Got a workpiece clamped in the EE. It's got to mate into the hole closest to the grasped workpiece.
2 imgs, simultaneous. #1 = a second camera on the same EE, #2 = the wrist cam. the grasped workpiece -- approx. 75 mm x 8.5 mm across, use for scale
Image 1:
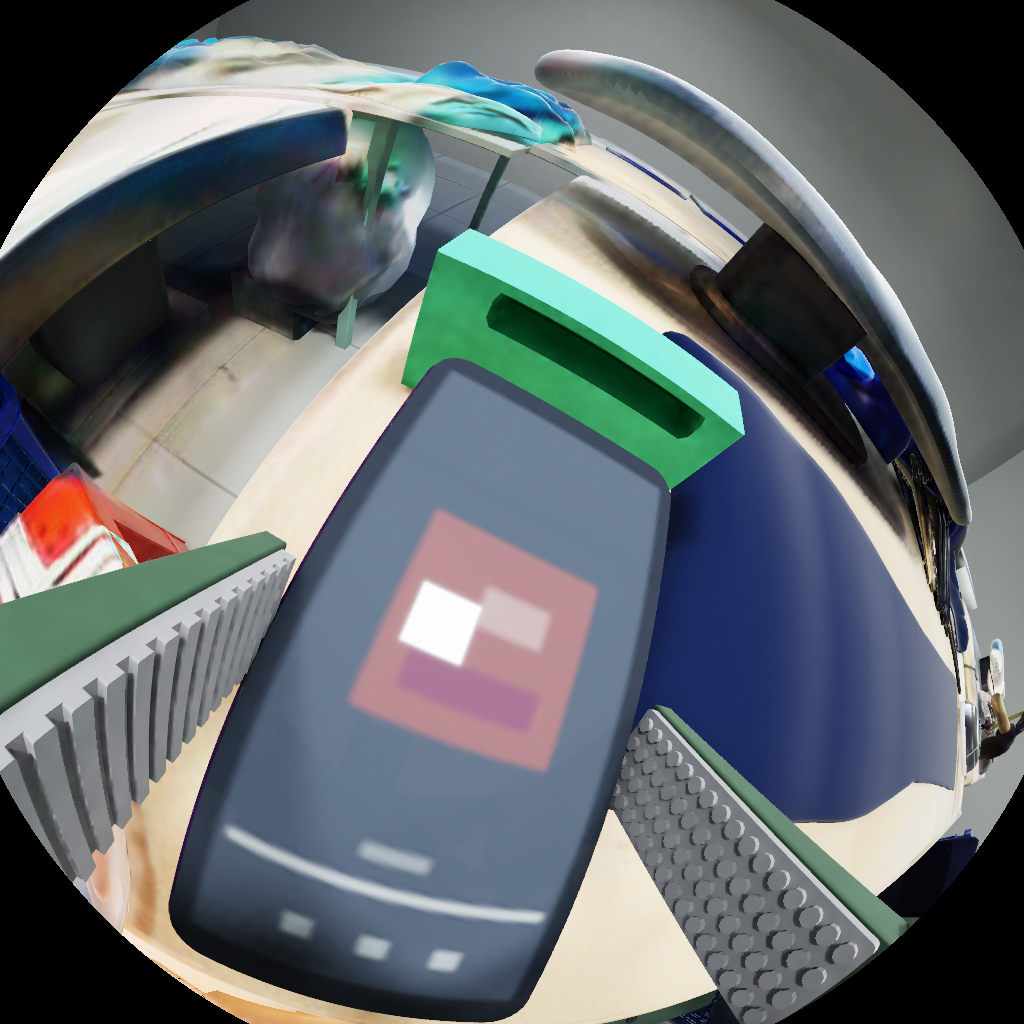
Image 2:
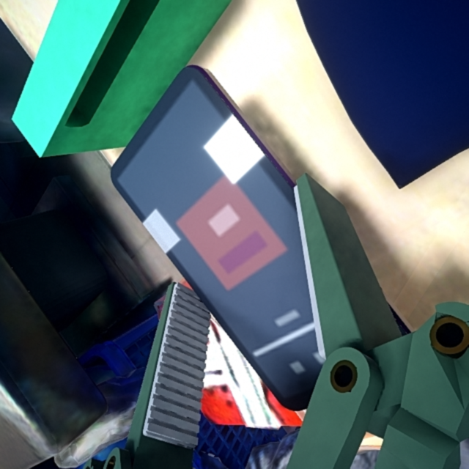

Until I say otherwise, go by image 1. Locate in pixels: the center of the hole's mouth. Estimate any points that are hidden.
(600, 368)
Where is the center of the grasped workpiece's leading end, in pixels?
(562, 420)
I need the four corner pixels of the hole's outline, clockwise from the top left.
(497, 290), (708, 420), (682, 442), (482, 324)
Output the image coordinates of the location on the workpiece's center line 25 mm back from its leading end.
(538, 490)
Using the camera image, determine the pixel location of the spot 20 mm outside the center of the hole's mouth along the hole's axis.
(590, 406)
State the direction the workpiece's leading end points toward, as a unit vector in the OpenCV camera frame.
[0.31, -0.80, 0.52]
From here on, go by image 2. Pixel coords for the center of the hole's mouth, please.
(110, 63)
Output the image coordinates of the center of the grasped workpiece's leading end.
(146, 122)
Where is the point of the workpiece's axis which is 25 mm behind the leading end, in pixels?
(179, 165)
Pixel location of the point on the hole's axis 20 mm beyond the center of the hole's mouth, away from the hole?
(137, 98)
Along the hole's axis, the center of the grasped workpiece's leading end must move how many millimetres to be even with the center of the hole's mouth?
28.3 mm
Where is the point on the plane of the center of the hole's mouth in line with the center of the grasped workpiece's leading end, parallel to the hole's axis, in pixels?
(109, 74)
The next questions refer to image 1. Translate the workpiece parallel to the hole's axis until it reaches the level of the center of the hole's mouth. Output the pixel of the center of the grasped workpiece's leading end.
(581, 365)
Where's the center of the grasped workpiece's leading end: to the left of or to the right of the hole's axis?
Left
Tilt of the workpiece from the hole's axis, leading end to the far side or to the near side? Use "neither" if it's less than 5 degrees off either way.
neither
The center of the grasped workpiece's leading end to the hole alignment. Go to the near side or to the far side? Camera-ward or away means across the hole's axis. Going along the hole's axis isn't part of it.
Near side
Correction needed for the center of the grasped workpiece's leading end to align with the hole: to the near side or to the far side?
Near side
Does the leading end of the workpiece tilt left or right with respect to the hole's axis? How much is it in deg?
0 degrees
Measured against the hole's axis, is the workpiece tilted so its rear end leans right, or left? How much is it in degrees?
0 degrees
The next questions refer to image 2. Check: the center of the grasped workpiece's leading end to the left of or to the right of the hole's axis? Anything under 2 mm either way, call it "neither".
Left
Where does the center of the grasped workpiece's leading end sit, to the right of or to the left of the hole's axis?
Left
